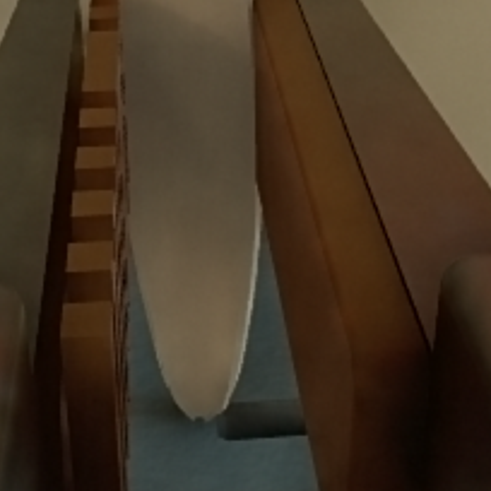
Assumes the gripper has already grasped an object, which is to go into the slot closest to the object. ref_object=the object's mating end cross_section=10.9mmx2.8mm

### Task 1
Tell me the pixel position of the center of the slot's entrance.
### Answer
(289, 417)

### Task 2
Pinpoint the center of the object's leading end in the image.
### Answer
(203, 410)

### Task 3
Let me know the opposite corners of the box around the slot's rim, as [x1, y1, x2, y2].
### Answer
[214, 393, 366, 441]

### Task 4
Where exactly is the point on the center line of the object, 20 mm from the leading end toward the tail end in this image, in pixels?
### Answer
(192, 207)

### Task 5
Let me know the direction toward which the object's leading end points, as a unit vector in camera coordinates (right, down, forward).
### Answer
[0.04, 0.94, 0.34]

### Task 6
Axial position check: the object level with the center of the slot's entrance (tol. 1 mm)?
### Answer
yes

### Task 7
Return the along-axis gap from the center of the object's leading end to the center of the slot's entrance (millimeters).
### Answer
0.6 mm

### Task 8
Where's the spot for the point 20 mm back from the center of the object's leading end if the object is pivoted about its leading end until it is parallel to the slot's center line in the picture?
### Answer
(195, 208)

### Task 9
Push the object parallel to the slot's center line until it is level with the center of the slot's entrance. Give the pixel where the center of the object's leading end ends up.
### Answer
(203, 415)

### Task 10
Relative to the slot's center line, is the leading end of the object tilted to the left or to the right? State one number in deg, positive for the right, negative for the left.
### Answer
1

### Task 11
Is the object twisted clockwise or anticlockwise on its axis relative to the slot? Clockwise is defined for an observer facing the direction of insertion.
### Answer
clockwise

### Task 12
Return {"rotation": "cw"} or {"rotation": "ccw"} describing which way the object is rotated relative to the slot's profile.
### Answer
{"rotation": "cw"}

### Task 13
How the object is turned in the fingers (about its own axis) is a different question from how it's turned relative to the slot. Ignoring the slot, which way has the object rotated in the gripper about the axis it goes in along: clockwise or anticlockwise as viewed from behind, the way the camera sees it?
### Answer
clockwise

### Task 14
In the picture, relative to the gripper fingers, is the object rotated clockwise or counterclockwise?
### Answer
It's rotated clockwise.

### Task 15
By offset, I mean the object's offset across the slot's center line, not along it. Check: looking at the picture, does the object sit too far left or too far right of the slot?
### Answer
Too far left
